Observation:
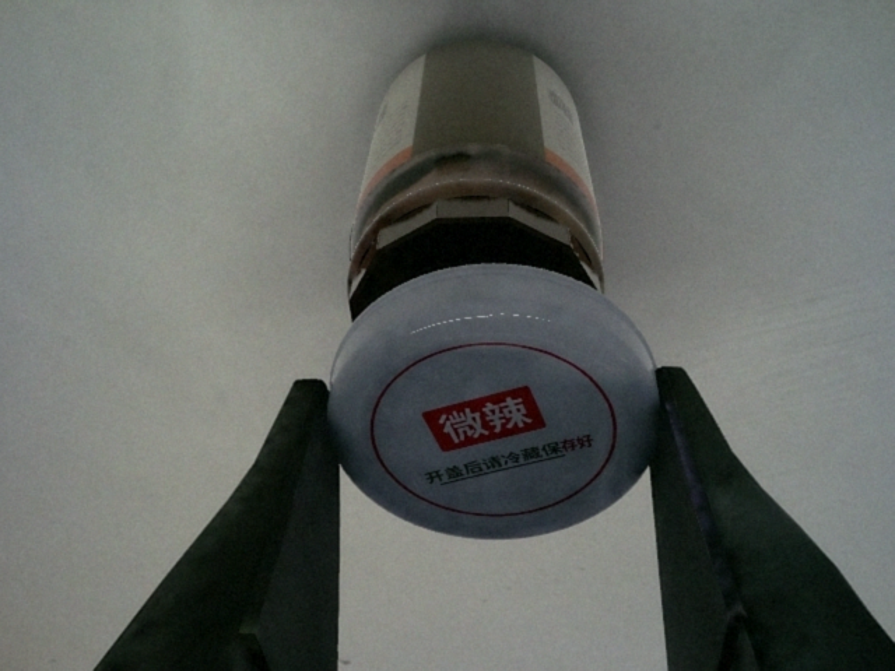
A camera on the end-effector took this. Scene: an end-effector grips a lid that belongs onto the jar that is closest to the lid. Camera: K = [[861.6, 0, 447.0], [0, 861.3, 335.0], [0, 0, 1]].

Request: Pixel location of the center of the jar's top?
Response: (475, 325)
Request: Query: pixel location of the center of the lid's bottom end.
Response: (492, 396)
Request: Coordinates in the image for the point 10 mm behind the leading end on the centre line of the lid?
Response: (492, 433)
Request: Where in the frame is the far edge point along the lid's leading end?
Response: (492, 502)
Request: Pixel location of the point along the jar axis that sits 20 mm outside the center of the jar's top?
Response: (475, 385)
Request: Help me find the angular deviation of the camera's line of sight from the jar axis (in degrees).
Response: 37
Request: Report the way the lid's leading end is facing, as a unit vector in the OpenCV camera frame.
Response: [0.04, -0.63, 0.78]
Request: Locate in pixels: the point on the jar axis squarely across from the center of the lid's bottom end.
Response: (474, 406)
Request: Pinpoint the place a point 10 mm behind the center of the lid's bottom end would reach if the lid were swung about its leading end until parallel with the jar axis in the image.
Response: (493, 432)
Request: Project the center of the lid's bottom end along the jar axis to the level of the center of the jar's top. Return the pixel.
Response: (491, 316)
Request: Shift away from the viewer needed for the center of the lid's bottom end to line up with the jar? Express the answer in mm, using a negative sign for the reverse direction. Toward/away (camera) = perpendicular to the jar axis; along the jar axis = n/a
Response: 2.5
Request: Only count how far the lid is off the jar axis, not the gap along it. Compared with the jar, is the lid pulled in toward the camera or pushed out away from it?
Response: Pulled in
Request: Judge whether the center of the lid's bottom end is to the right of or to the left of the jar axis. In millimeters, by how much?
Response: 3.4 mm right
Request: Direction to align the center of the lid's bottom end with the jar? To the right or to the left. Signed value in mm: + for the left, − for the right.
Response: 3.4
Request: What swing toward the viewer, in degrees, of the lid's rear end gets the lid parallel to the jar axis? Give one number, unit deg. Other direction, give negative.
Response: 1
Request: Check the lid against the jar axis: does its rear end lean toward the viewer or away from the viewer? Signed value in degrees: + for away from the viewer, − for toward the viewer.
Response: 1
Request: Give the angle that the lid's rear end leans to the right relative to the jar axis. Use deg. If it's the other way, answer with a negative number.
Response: -1
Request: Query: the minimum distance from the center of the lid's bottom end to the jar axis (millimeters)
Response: 4.3
